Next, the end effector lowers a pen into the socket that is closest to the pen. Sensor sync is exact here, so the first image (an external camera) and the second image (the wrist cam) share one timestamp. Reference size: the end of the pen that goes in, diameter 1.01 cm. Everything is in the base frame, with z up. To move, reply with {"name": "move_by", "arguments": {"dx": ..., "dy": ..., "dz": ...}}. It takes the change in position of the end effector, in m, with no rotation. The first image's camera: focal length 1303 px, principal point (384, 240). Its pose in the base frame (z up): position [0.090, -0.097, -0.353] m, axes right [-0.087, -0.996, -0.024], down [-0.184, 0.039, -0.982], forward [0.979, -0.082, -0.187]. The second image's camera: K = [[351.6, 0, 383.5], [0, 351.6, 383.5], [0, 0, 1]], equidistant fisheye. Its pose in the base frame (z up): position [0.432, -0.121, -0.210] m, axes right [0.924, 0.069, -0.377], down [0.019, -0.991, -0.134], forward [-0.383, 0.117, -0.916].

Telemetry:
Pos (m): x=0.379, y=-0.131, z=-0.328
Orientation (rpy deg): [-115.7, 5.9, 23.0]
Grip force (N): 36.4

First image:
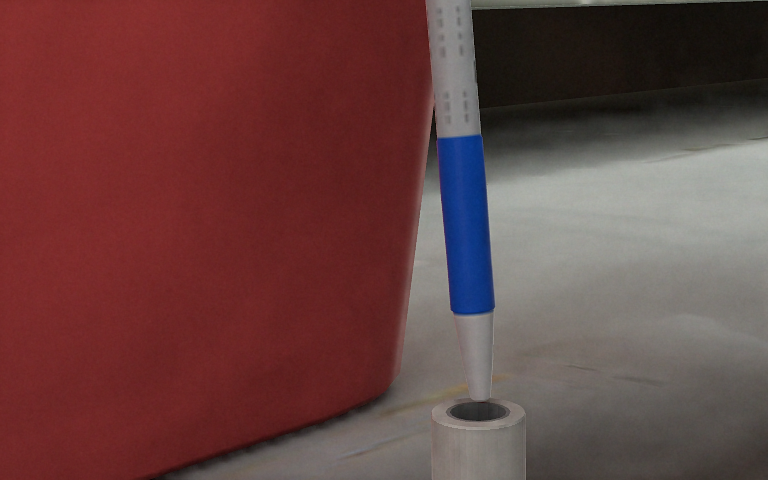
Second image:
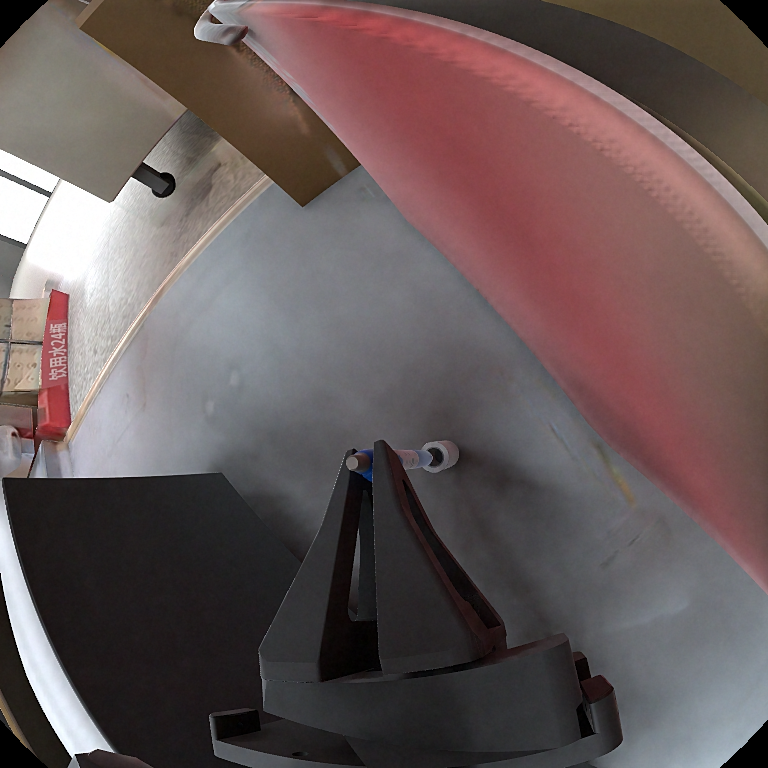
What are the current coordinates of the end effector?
x=0.379, y=-0.131, z=-0.328
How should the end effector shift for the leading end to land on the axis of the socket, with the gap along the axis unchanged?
{"name": "move_by", "arguments": {"dx": 0.002, "dy": 0.000, "dz": 0.000}}
